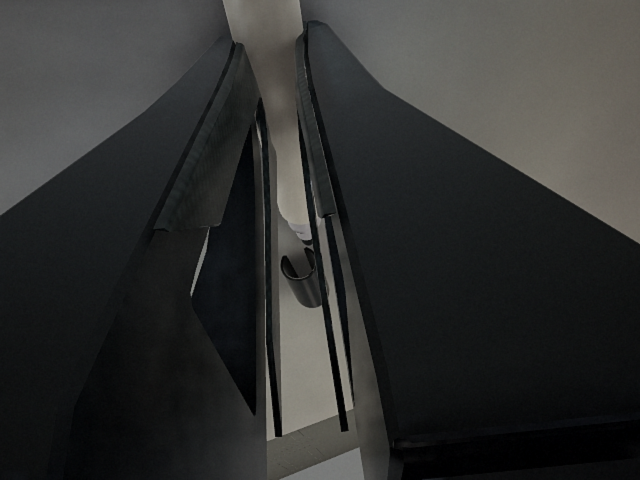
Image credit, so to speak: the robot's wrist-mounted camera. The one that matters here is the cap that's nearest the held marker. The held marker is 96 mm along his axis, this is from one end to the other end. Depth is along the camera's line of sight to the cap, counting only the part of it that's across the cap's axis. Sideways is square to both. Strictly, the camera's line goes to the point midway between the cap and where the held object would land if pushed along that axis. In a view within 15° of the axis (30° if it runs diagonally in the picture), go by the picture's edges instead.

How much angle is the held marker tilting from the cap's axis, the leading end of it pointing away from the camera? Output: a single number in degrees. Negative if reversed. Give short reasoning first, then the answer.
Leading end at (309, 244)
50 mm back along its center line: (285, 124)
If it were straight, that would be at (260, 125)
The difference has a component of 7.8 px towards the camera
At about 4.03 px/mm, that's 7.8 / 4.03 = 1.9 mm
Its rear end leans asin(1.9 / 50) = 2° that way, so its leading end points away from the camera
=> 2

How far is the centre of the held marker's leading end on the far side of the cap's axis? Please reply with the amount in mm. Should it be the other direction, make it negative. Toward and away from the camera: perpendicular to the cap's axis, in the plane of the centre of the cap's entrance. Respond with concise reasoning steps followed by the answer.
Leading end at (309, 244), cap at (298, 262)
Gap along the axis ≈ 2.9 mm
Pushed straight in, it lands at (311, 248)
Its miss has a component of 7.3 px away from the camera
Scale that way ≈ 3.24 px/mm
Offset = 7.3 / 3.24 = 2.3 mm
=> 2.3

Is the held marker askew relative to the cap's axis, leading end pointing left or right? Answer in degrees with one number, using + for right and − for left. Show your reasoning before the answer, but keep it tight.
Leading end at (309, 244)
50 mm back along its center line: (285, 124)
If it were straight, that would be at (260, 125)
The difference has a component of 23.2 px right
At about 5.25 px/mm, that's 23.2 / 5.25 = 4.4 mm
Its rear end leans asin(4.4 / 50) = 5° that way, so its leading end points left
=> -5
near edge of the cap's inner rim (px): (304, 276)
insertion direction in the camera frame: [0.17, 0.46, 0.87]
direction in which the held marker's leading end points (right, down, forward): [0.07, 0.46, 0.88]
